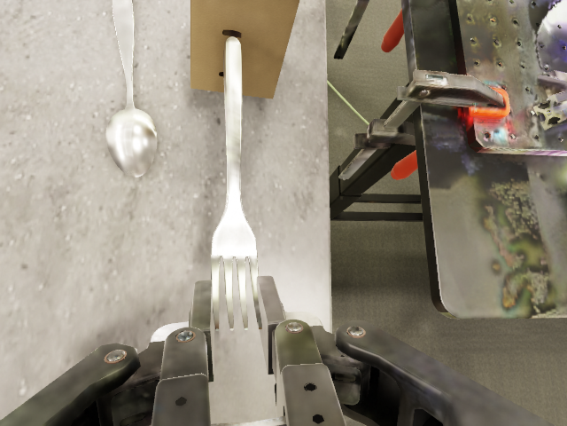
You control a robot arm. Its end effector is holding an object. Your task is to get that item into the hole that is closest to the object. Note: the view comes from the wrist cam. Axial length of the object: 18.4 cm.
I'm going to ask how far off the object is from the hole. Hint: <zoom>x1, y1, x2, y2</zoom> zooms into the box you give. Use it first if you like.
<zoom>190, 0, 290, 100</zoom>
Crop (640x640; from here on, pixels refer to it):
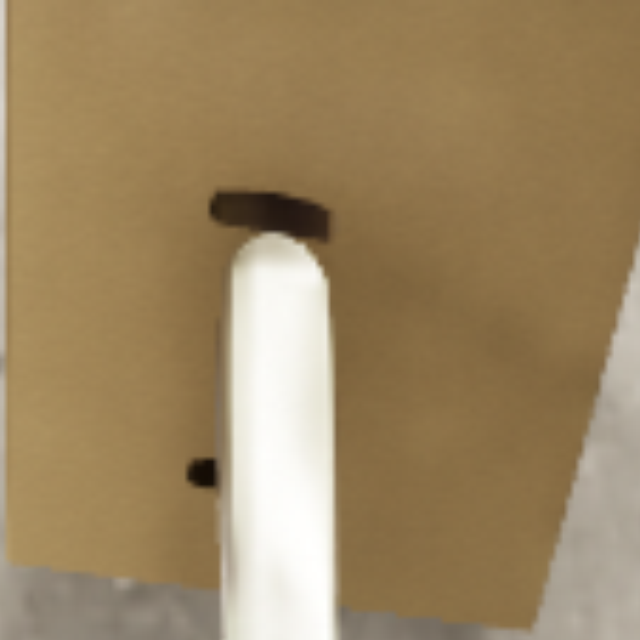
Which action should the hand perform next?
Shift the object 2 mm to the far side. Then guide it straight in.
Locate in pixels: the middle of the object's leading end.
[276, 242]
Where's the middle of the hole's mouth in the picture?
[274, 213]
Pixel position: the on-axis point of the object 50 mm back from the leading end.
[280, 608]
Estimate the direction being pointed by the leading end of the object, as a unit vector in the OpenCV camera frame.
[-0.07, -0.89, 0.46]
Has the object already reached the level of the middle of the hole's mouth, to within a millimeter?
No
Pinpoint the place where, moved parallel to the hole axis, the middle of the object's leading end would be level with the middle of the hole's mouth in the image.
[277, 200]
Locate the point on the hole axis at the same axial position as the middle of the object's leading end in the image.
[273, 255]
